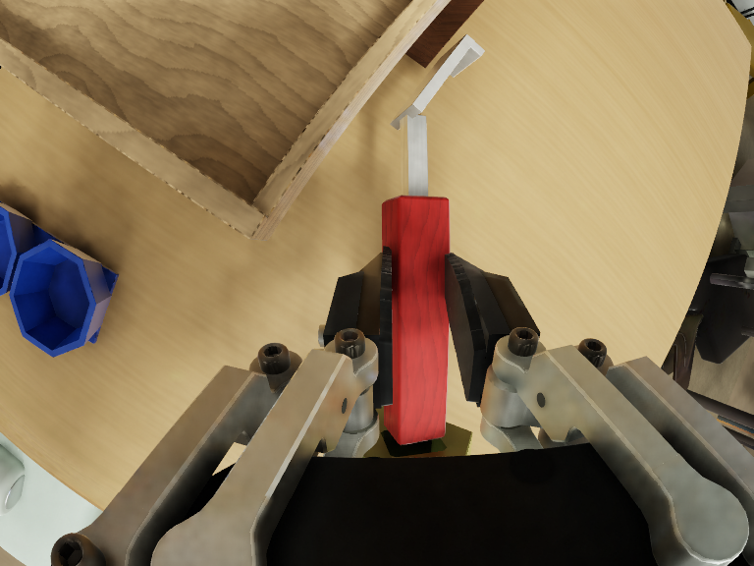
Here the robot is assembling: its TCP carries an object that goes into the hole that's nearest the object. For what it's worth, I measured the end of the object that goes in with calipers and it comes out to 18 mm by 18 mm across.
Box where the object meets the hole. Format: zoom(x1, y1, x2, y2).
zoom(240, 270, 490, 520)
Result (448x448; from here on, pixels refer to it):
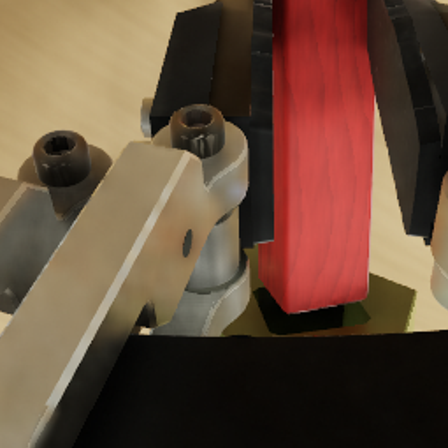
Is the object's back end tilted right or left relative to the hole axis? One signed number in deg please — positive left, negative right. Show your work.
Leading end at (311, 291)
50 mm back along its center line: (314, 45)
If it were straight, that would be at (313, 46)
The difference has a component of 1.1 px right
At about 5.41 px/mm, that's 1.1 / 5.41 = 0.2 mm
Its back end leans asin(0.2 / 50) = 0° that way
Answer: 0
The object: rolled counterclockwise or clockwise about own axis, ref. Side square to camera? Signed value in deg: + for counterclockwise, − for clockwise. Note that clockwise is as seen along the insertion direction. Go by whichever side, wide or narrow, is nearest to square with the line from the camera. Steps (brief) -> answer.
Across its leading end, its midline runs from (269, 298) to (351, 283)
Square to the camera, that would run from (266, 290) to (355, 291)
So it's rolled about 23° counterclockwise
Answer: +23
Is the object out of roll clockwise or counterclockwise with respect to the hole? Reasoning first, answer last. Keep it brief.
Across its leading end, its midline runs from (269, 298) to (351, 283)
Matched to the hole, that would run from (267, 296) to (353, 286)
So it's rolled about 7° counterclockwise
Answer: Counterclockwise
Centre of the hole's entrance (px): (309, 305)
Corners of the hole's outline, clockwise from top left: (251, 288), (342, 277), (374, 322), (271, 336)
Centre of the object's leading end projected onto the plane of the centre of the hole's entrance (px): (311, 300)
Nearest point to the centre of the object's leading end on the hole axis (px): (310, 295)
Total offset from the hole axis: 2.0 mm
